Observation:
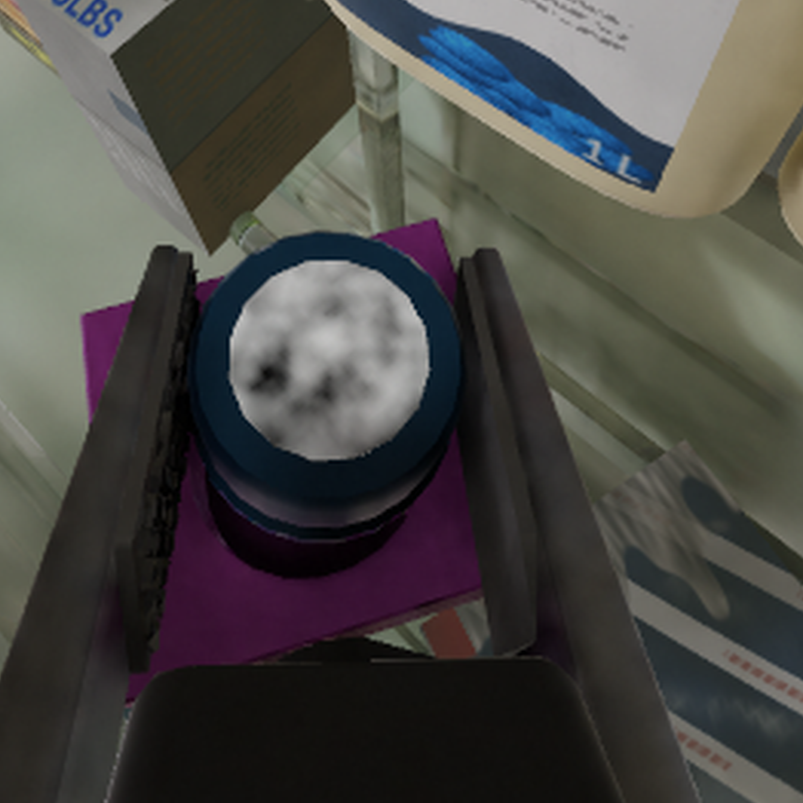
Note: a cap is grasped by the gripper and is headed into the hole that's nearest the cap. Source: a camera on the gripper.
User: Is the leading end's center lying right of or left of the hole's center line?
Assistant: Right

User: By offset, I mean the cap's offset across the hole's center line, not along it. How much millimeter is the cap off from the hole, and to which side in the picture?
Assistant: 5.3 mm to the right

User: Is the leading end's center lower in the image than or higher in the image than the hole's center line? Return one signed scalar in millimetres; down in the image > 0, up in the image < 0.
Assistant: -1.3

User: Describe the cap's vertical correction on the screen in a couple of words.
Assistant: Move it down

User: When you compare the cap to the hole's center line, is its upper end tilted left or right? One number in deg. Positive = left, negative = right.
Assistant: -7.7

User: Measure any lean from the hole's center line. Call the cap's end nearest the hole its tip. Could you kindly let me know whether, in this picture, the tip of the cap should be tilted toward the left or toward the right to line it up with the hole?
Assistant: The tip should be tilted toward the right.

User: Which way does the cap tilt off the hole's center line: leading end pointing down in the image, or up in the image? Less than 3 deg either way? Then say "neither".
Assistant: neither
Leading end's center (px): (323, 400)
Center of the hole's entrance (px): (307, 442)
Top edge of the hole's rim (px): (312, 325)
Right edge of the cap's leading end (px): (451, 402)
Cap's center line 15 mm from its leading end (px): (327, 374)
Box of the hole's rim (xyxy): [187, 326, 427, 578]

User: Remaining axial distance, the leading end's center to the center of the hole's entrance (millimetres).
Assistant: Unclear when looking along the axis: roughly 20 to 38 mm. A look from the side would settle it.
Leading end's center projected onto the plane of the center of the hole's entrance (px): (336, 435)
